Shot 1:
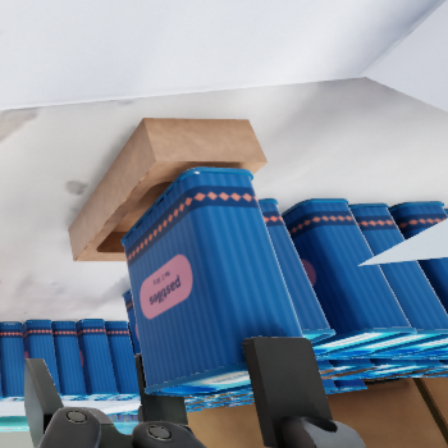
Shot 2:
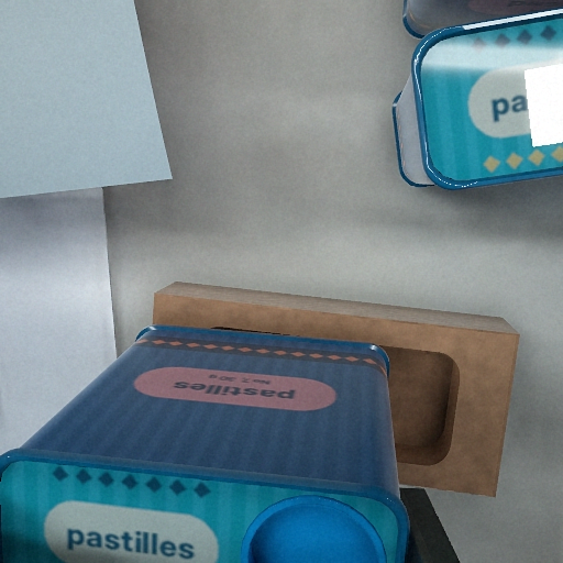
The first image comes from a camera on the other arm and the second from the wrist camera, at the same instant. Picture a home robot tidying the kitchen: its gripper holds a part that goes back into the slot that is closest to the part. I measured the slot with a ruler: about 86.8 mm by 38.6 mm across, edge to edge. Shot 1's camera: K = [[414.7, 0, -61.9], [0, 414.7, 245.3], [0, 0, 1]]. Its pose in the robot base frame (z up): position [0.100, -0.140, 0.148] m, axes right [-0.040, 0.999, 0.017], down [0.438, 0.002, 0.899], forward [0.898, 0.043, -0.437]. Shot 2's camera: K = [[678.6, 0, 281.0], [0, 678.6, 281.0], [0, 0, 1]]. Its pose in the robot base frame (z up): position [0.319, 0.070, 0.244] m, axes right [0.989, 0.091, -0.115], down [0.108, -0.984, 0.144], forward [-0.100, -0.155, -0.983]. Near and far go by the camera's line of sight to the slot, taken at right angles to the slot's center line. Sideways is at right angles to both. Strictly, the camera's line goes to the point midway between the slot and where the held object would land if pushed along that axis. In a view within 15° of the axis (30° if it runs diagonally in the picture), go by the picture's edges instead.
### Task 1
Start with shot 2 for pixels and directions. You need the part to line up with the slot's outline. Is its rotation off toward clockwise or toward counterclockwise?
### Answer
It's off toward counterclockwise.
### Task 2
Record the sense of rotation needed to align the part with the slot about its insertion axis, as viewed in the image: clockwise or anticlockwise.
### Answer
clockwise
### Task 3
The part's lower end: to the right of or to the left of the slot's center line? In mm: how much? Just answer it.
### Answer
Left, 20.8 mm
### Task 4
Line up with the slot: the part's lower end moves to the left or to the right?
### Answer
Right
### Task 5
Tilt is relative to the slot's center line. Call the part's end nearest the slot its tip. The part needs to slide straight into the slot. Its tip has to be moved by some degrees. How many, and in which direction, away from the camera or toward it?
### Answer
4 degrees, away from the camera.
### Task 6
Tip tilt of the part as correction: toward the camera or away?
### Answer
As correction, the tip should be tilted 4° away from the camera.
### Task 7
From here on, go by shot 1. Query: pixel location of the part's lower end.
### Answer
(176, 211)
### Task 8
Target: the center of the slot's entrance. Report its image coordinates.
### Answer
(150, 222)
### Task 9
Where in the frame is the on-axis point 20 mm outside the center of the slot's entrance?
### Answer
(158, 252)
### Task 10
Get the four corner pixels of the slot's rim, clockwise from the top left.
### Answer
(156, 181), (229, 181), (146, 252), (92, 252)
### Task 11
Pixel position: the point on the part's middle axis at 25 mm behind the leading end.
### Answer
(186, 252)
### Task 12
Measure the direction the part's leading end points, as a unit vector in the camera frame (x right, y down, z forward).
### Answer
[0.05, -0.90, 0.43]
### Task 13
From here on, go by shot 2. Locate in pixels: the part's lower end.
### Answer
(259, 382)
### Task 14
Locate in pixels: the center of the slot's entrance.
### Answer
(321, 396)
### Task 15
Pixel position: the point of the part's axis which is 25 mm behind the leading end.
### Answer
(246, 413)
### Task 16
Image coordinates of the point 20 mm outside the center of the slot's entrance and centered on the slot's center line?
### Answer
(318, 416)
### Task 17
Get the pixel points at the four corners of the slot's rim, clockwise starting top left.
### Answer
(197, 324), (463, 355), (447, 468), (189, 434)
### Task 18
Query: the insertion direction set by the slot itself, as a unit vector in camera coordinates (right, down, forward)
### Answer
[0.11, -0.14, 0.98]
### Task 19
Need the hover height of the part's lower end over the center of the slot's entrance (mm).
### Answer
4.5 mm
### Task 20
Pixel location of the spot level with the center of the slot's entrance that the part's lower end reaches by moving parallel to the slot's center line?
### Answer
(261, 378)
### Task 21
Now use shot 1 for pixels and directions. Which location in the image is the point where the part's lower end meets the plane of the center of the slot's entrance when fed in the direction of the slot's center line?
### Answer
(174, 204)
